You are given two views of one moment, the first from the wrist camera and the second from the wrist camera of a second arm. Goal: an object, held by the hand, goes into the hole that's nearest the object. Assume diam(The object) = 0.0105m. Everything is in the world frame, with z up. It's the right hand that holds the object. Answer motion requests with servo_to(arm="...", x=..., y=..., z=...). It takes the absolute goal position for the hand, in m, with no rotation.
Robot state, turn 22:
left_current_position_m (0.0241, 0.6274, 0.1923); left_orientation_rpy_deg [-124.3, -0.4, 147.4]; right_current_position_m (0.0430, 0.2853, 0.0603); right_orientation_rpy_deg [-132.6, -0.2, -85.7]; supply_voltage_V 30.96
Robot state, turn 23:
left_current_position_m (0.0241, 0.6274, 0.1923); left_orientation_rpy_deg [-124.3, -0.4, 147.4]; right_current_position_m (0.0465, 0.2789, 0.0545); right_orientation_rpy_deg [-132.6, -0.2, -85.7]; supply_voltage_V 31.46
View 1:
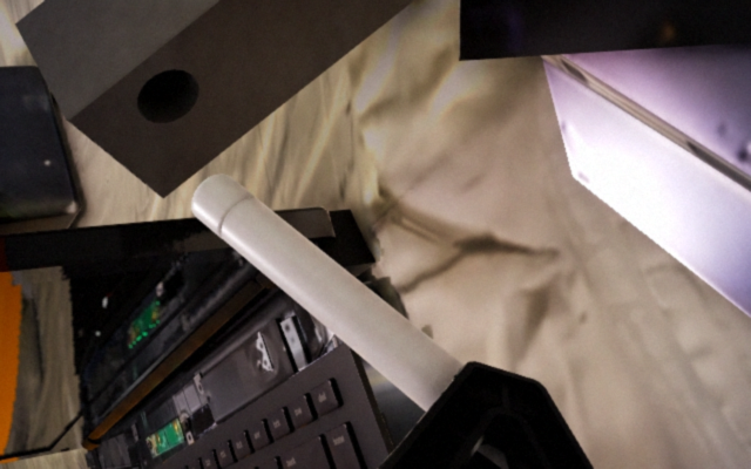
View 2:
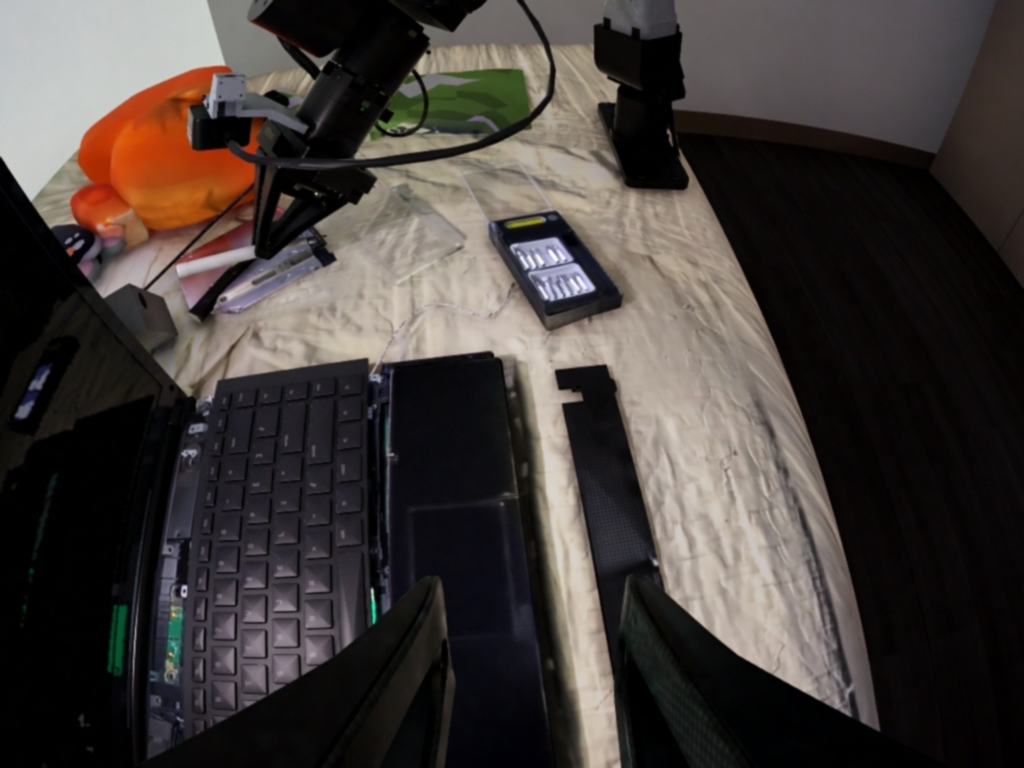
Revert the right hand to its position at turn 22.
servo_to(arm="right", x=0.0430, y=0.2853, z=0.0603)
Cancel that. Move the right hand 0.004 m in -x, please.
servo_to(arm="right", x=0.0425, y=0.2789, z=0.0545)
